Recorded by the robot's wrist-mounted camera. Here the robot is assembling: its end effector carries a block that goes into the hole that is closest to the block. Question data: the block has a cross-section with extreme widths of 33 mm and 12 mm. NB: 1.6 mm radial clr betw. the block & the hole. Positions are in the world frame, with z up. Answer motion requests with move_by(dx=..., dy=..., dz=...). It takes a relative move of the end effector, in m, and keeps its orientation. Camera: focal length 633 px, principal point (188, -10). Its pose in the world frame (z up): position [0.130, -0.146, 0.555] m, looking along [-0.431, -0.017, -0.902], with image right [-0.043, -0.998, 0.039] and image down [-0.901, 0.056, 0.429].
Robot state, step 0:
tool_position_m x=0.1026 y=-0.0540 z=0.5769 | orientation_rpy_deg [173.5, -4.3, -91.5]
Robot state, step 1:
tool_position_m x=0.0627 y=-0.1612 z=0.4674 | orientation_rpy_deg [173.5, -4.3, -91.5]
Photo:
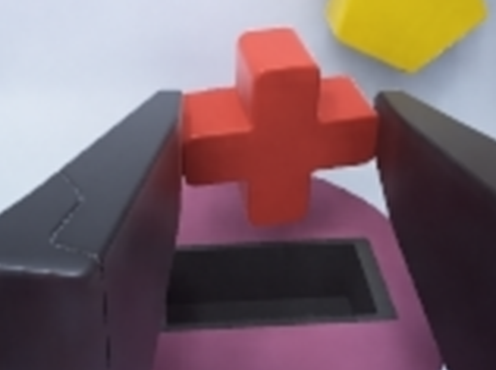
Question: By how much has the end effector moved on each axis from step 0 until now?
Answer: x=-0.0399 y=-0.1072 z=-0.1095
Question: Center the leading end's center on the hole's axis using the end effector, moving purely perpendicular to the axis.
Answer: move_by(dx=0.0000, dy=0.0017, dz=0.0083)
